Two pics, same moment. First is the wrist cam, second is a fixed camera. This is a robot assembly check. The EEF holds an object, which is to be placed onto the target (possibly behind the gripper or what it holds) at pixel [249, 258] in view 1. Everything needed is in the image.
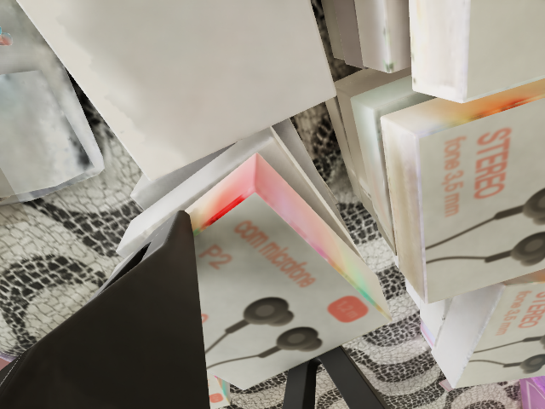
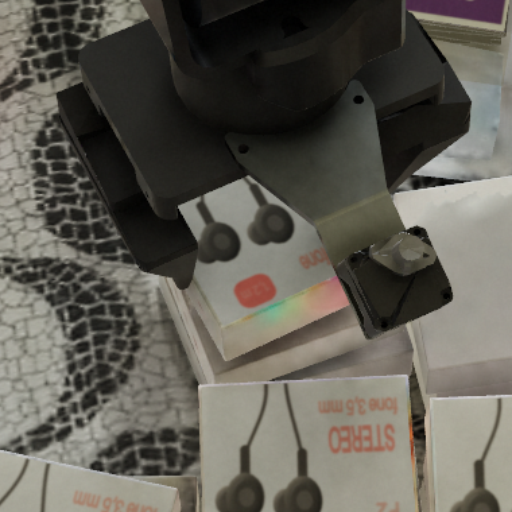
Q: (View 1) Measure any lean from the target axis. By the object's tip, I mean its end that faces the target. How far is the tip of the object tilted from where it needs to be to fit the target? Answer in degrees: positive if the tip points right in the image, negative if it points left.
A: +6°
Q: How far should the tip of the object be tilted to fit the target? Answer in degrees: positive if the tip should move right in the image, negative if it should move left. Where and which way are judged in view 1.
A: -6°
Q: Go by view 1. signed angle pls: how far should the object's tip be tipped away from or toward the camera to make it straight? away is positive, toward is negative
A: +5°
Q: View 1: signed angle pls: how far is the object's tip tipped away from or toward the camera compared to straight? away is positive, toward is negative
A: -5°
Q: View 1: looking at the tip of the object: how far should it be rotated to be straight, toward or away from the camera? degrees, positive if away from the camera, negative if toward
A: +5°
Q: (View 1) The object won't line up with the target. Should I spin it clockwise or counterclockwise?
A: Spin it 6° clockwise.
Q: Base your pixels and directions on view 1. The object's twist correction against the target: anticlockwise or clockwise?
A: The twist correction is clockwise.
